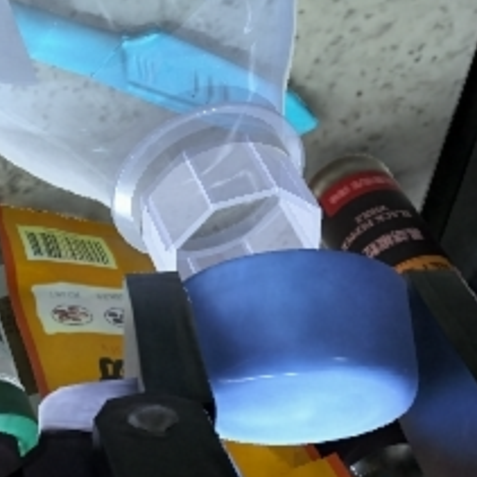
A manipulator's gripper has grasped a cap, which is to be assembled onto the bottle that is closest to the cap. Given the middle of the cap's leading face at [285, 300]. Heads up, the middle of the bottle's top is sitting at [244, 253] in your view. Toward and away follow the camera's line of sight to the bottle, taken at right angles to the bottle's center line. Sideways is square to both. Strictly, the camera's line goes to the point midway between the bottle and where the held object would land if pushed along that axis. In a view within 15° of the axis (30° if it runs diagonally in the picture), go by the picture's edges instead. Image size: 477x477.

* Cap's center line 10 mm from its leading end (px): [293, 371]
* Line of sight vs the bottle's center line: 51°
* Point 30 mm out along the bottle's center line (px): [327, 408]
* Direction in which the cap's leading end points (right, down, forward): [-0.01, -0.84, 0.55]
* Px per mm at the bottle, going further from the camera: 4.2
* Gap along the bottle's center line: 20 mm
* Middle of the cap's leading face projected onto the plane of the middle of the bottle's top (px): [232, 203]

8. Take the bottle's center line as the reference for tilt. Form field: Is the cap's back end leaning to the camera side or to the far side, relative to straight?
The back end leans 11° to the far side.

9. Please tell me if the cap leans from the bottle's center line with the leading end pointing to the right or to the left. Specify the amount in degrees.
20° right

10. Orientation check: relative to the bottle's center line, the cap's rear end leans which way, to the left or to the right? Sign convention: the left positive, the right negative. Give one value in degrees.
20

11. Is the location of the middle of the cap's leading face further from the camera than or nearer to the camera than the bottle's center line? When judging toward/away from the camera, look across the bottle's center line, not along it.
Nearer

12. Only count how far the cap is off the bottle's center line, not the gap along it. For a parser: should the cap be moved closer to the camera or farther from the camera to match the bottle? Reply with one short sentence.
It should be moved farther from the camera.
